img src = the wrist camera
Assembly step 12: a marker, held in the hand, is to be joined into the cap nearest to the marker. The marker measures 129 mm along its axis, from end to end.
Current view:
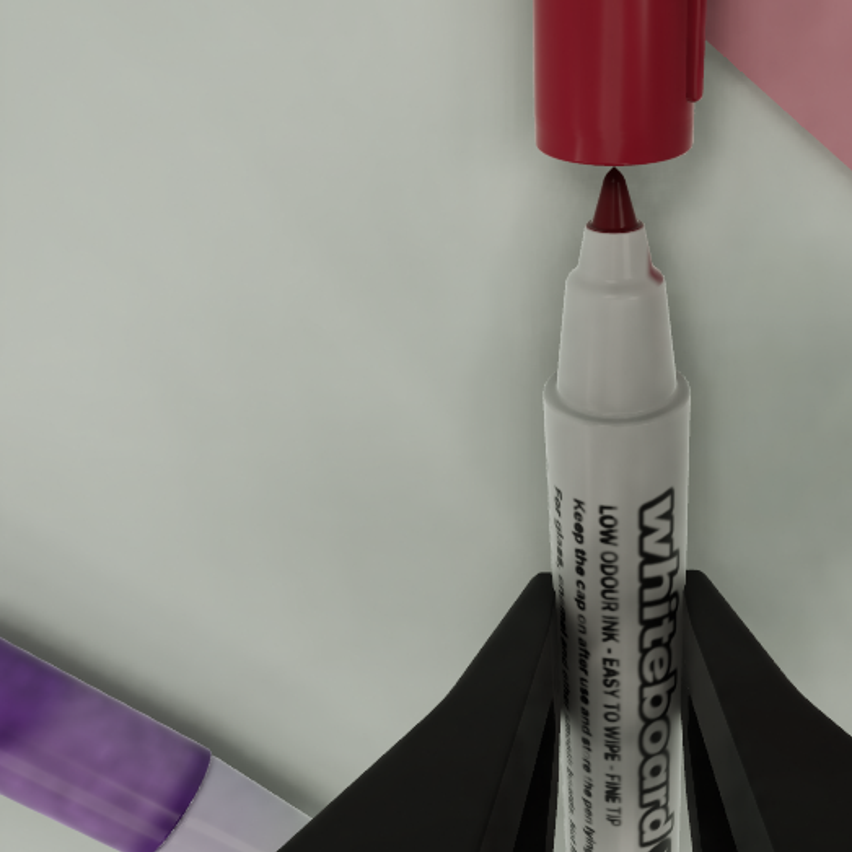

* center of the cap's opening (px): (614, 144)
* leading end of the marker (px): (614, 166)
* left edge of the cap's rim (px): (544, 144)
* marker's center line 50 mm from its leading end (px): (618, 567)
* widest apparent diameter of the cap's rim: 138 px
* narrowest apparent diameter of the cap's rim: 37 px
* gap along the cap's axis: 2.2 mm
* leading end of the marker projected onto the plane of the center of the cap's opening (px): (614, 144)
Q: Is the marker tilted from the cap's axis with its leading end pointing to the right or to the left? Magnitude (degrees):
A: left, 1 degree
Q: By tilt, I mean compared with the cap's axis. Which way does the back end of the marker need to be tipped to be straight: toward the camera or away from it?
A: The back end needs to be tipped away from the camera.
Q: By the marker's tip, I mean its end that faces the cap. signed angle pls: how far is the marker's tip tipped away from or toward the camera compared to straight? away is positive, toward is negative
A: +2°
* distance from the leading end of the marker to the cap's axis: 0.0 mm
